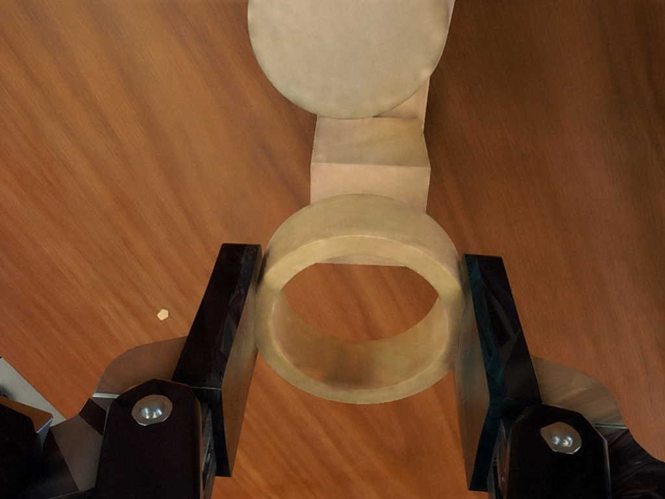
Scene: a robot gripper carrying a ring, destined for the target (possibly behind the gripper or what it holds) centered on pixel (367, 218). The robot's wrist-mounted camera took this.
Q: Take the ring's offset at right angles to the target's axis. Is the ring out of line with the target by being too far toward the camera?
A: Yes
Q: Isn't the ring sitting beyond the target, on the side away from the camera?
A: No
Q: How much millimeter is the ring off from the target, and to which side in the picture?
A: 1.6 mm to the left
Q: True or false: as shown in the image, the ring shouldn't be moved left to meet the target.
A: True
